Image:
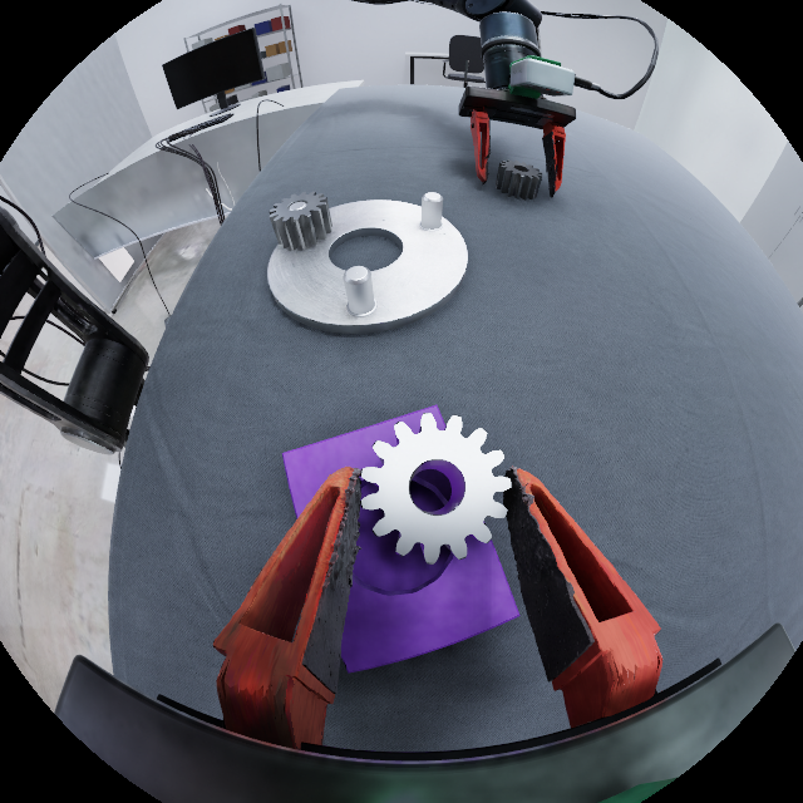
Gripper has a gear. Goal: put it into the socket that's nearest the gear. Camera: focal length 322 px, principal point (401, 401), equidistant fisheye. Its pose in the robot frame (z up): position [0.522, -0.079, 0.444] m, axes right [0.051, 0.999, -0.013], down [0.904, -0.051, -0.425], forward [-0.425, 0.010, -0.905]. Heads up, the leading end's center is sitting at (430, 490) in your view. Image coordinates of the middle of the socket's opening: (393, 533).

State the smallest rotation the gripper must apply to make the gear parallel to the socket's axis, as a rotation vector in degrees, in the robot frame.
[0, -8, 0]
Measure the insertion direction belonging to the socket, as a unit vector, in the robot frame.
[0.00, 0.00, -1.00]
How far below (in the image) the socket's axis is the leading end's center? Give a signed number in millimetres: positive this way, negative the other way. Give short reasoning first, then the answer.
Leading end at (430, 490), socket at (393, 533)
Gap along the axis ≈ 6.2 mm
Pushed straight in, it lands at (428, 493)
Its miss has a component of 40.2 px toward the top of the picture
Scale that way ≈ 2.71 px/mm
Offset = 40.2 / 2.71 = 14.8 mm
Answer: -14.8
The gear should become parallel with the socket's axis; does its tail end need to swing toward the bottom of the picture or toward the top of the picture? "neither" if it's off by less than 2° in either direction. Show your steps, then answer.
Leading end at (430, 490)
20 mm back along its center line: (435, 488)
If it were straight, that would be at (435, 479)
The difference has a component of 8.9 px toward the bottom of the picture
At about 3.39 px/mm, that's 8.9 / 3.39 = 2.6 mm
Its tail end leans asin(2.6 / 20) = 7° that way, so its leading end points toward the top of the picture
Answer: Up
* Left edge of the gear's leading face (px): (369, 490)
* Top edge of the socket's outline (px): (394, 471)
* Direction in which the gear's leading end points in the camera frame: [0.01, 0.30, 0.95]
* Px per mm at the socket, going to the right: 2.8
